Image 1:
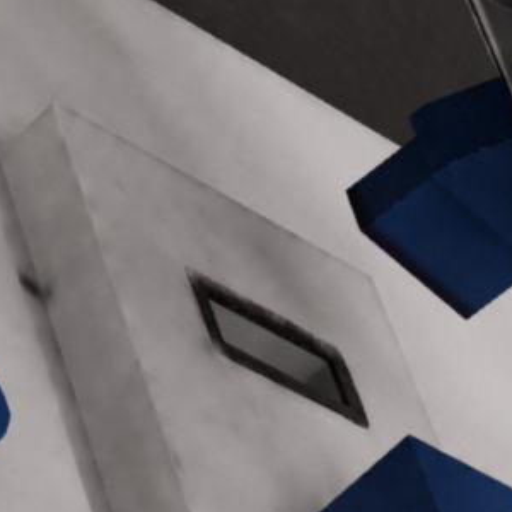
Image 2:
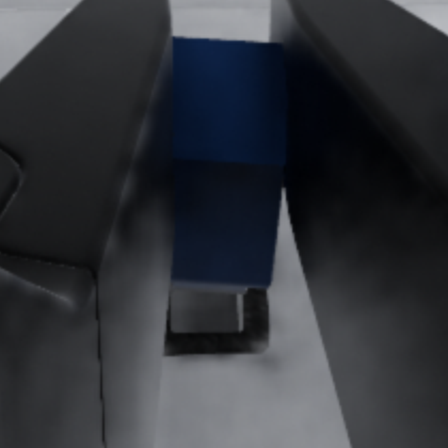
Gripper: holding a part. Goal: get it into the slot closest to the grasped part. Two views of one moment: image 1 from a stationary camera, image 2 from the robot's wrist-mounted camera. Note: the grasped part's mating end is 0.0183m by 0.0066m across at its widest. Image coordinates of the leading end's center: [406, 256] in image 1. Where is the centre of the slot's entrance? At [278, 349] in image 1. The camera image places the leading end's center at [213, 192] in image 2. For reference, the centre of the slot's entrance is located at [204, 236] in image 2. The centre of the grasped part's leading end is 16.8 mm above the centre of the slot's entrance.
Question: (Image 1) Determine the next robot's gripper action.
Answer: Tilt the part's back end 5 degrees toward the top of the picture and 5 degrees toward the viewer, pivoting on its leading end. Roll it 5 degrees anticlockwise, as seen from its back end. Move the part 1.6 mm toward the top of the picture and 1.4 mm toward the viewer. Then push it straight in.

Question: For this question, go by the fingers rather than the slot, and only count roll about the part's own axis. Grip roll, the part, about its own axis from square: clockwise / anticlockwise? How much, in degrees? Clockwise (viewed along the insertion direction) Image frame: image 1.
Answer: 6 degrees clockwise
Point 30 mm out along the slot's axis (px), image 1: [483, 164]
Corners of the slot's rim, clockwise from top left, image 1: [204, 289], [331, 357], [351, 408], [223, 341]
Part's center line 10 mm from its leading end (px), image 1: [482, 198]
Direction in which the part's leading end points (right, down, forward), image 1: [-0.76, 0.59, 0.29]
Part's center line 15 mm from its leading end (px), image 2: [220, 144]
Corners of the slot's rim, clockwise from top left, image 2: [165, 144], [237, 143], [245, 332], [169, 333]
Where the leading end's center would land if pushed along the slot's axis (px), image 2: [205, 215]
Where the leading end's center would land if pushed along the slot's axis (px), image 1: [293, 358]

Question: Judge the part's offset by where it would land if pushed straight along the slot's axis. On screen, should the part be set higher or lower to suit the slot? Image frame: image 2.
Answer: lower

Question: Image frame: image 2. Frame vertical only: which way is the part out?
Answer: Toward the top
